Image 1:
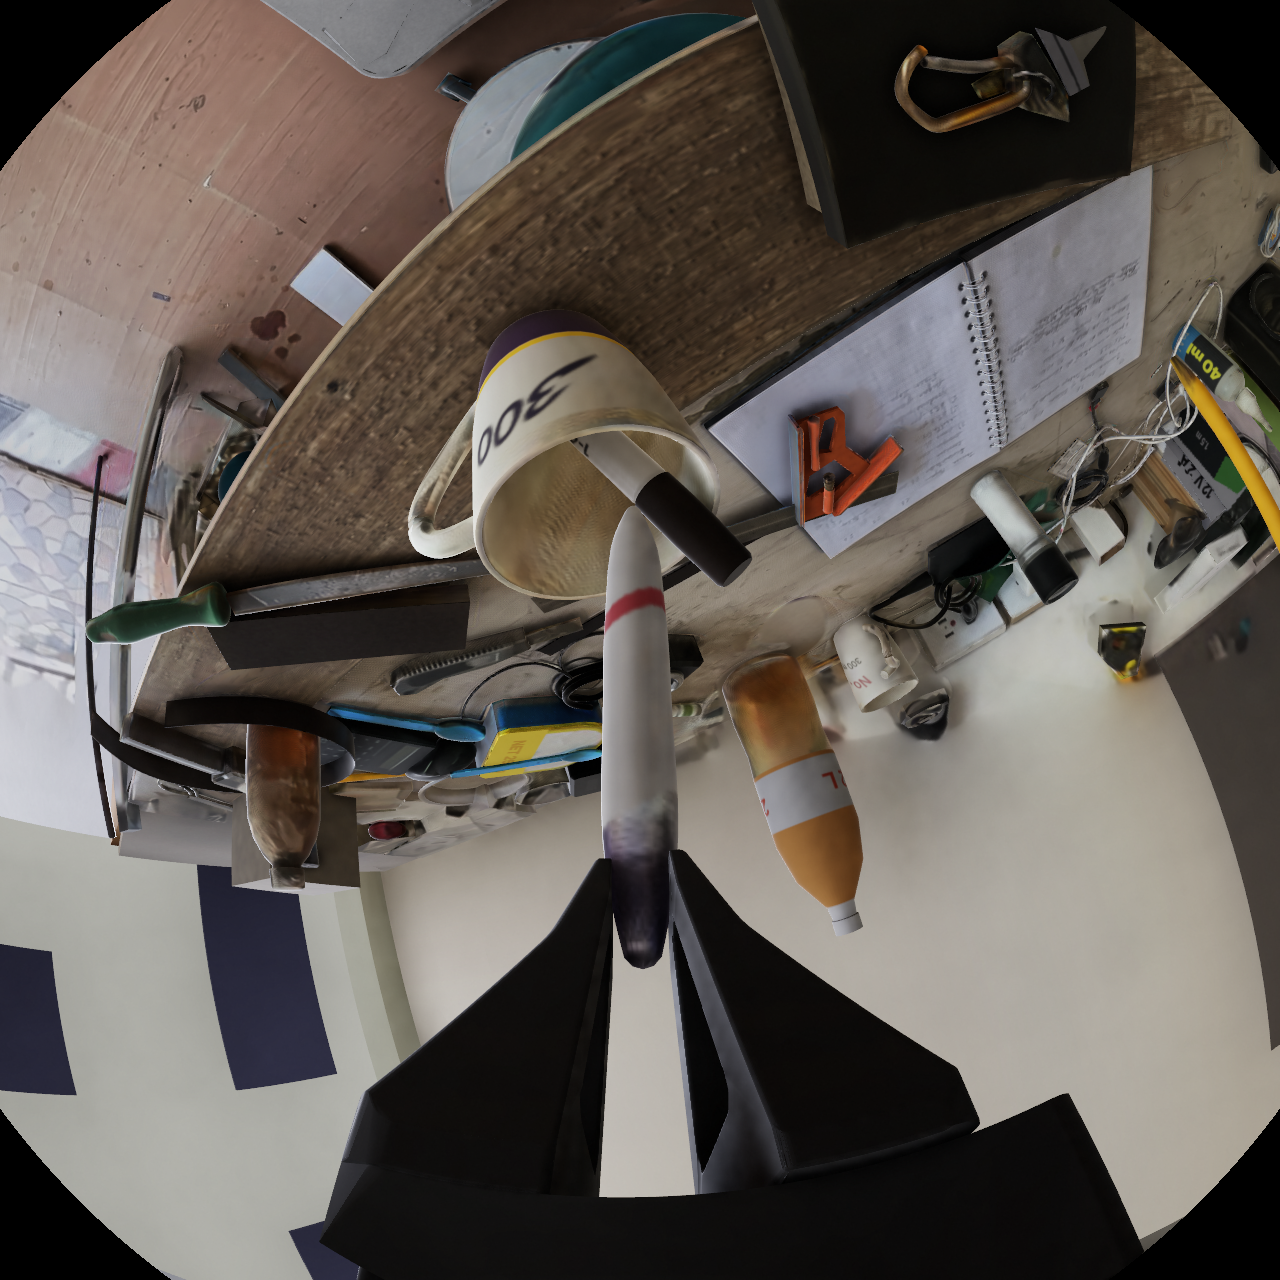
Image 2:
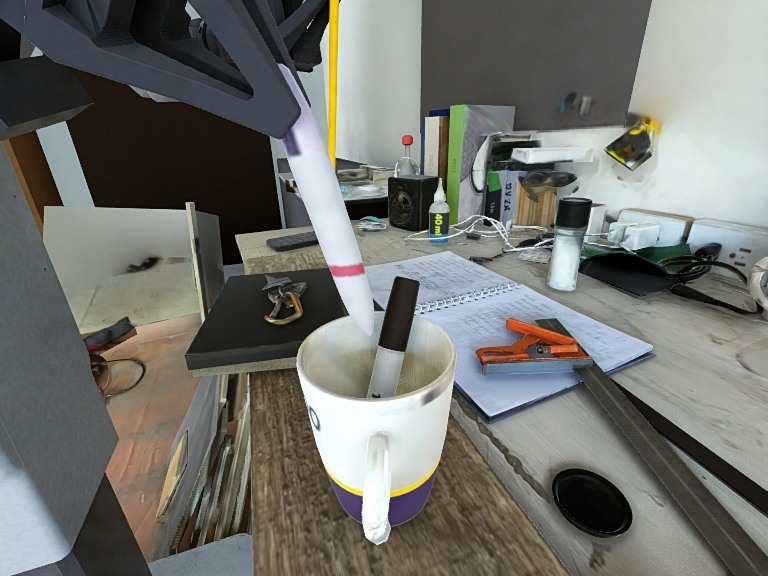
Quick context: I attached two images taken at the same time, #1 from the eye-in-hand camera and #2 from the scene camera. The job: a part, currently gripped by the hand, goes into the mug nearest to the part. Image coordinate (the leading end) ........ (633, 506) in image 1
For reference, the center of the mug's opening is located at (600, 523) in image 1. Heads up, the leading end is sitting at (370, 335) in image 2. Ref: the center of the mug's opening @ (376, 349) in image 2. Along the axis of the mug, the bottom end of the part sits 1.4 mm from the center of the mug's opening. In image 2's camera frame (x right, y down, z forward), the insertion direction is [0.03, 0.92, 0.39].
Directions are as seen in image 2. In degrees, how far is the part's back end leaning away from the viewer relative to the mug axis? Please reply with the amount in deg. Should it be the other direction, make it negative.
-13
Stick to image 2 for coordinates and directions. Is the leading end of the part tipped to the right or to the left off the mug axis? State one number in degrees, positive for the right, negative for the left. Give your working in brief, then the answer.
Leading end at (370, 335)
50 mm back along its center line: (345, 263)
If it were straight, that would be at (366, 251)
The difference has a component of 21.1 px to the left
At about 1.99 px/mm, that's 21.1 / 1.99 = 10.6 mm
Its back end leans asin(10.6 / 50) = 12° that way, so its leading end points to the right
=> 12
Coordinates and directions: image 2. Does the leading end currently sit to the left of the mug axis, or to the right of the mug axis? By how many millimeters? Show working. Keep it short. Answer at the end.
Leading end at (370, 335), mug at (376, 349)
Gap along the axis ≈ 1.4 mm
Pushed straight in, it lands at (370, 337)
Its miss has a component of 5.2 px to the left
Scale that way ≈ 1.8 px/mm
Offset = 5.2 / 1.8 = 2.9 mm
=> 2.9 mm left
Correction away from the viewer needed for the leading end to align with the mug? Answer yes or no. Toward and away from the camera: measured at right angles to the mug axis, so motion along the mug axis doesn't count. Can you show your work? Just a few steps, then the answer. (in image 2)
Image 2: leading end at (370, 335), mug at (376, 349)
Image 1: leading end at (633, 506), mug at (600, 523)
Let g be the gap along the axis, d the offset away from image 2's camera, and s the offset to the right in image 2
s ≈ -2.9 mm
In image 2 it looks 7.9 mm out along the axis: 0.84 g + 0.54 d = 7.9
In image 1 it looks 11.9 mm across the axis (right is positive): 0.99 d + 0.14 s = 11.9
Solving: g = 1.4 mm, d = 12.4 mm
=> no
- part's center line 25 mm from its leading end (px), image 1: (634, 560)
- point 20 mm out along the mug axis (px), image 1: (616, 569)
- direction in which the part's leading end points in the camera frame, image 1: [-0.02, -0.80, 0.60]
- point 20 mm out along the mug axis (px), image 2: (374, 316)
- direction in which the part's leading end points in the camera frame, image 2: [0.23, 0.78, 0.58]
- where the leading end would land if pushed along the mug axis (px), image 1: (631, 504)
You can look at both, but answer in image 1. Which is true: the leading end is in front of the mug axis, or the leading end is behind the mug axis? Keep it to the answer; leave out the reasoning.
in front
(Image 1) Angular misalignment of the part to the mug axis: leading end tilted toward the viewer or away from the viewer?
away
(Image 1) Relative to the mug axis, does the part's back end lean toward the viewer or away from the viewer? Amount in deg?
11° toward
